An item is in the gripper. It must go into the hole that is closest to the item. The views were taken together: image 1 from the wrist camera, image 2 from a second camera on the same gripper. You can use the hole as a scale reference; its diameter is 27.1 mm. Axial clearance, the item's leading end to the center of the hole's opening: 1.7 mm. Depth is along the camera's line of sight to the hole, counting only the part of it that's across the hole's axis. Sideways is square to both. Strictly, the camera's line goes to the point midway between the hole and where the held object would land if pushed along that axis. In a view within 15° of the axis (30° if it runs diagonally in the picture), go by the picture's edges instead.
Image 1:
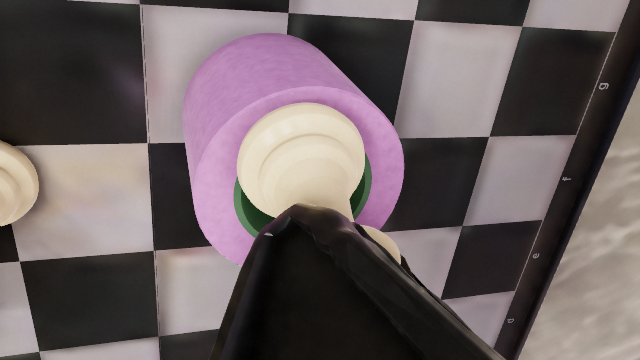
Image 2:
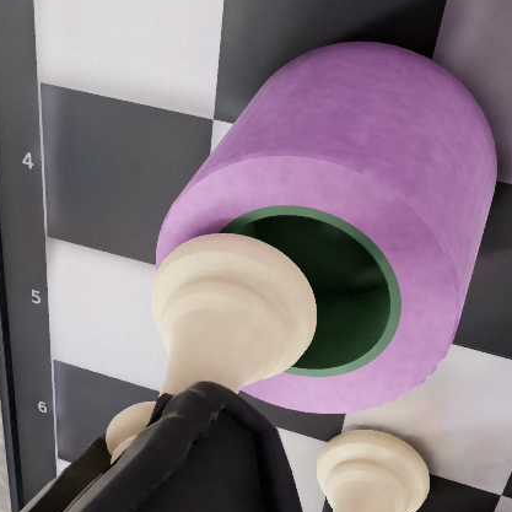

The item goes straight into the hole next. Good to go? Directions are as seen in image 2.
No. Tilt the item's back end 4° to the left, pivoting on its leading end. Shift the item 7.8 mm to the right and 4.8 mm toward the viewer. Then guide it straight in.
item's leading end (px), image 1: (299, 158)
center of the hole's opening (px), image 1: (305, 191)
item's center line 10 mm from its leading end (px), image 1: (310, 186)
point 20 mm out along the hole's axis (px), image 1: (333, 248)
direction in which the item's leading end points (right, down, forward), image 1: [-0.23, -0.55, 0.80]
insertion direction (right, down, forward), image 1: [-0.28, -0.49, 0.82]
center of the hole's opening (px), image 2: (297, 296)
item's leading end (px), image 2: (236, 300)
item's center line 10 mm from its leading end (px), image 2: (218, 342)
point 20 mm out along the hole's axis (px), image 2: (256, 378)
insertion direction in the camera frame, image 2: [0.39, -0.61, 0.69]
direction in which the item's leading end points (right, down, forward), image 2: [0.33, -0.66, 0.68]
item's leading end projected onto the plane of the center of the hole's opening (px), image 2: (239, 294)
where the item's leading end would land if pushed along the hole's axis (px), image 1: (297, 154)
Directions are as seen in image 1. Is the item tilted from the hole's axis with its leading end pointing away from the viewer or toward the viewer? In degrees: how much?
2° toward
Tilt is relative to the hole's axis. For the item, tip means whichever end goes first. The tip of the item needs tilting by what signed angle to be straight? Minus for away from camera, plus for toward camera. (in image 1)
-2°
